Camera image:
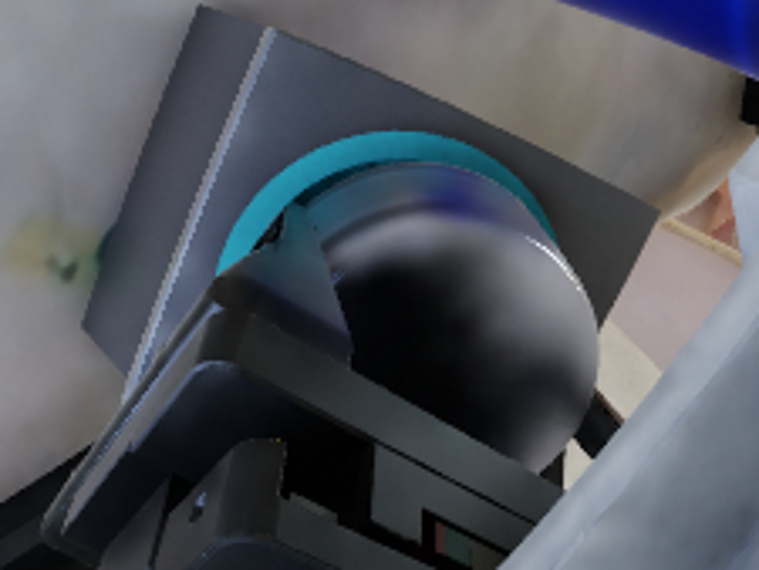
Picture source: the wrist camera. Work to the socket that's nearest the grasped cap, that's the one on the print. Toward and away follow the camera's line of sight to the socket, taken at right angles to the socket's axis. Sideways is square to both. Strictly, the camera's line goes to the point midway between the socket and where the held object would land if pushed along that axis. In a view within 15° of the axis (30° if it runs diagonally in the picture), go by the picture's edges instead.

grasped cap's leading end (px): [410, 307]
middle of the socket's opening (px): [394, 312]
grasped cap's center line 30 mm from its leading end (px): [434, 371]
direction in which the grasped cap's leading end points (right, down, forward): [-0.07, -0.48, 0.87]
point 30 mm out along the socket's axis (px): [421, 361]
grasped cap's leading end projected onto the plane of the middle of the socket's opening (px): [406, 300]
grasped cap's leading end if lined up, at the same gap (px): [398, 319]
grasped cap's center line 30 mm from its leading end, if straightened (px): [440, 357]

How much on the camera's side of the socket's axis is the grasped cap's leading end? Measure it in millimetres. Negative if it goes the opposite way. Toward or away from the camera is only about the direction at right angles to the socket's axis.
1

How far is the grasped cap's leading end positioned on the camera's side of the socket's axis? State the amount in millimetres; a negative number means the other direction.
1

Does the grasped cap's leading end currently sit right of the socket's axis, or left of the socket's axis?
right

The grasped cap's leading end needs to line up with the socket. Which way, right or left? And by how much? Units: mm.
left, 4 mm

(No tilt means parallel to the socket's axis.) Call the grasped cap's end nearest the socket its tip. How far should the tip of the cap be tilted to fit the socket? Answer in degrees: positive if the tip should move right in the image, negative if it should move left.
-5°
